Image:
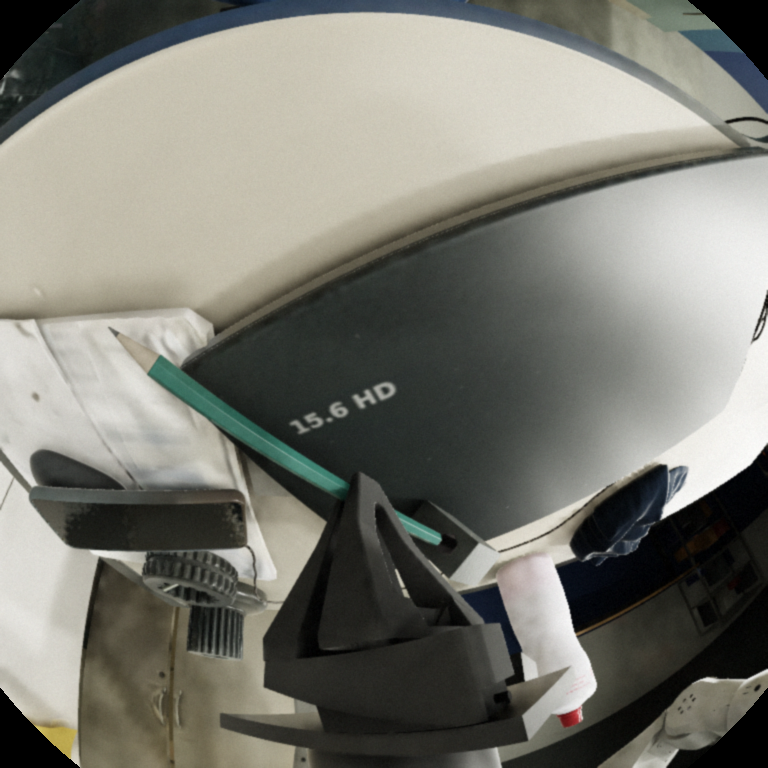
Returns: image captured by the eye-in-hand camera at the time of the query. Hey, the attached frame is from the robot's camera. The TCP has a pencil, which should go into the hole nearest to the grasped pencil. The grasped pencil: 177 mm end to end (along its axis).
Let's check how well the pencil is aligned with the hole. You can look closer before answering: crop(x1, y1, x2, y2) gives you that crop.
crop(390, 490, 490, 590)
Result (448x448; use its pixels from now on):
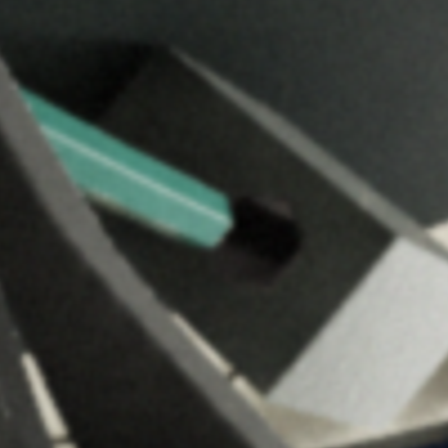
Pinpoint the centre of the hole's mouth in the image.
(256, 240)
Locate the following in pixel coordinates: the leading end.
(209, 222)
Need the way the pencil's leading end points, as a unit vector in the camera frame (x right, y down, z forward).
[0.60, 0.57, 0.56]
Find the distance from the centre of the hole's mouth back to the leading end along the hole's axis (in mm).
8.9
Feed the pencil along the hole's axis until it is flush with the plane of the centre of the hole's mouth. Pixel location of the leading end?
(243, 237)
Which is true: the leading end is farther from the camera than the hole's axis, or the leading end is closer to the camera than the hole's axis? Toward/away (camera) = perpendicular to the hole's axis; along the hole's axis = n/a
farther
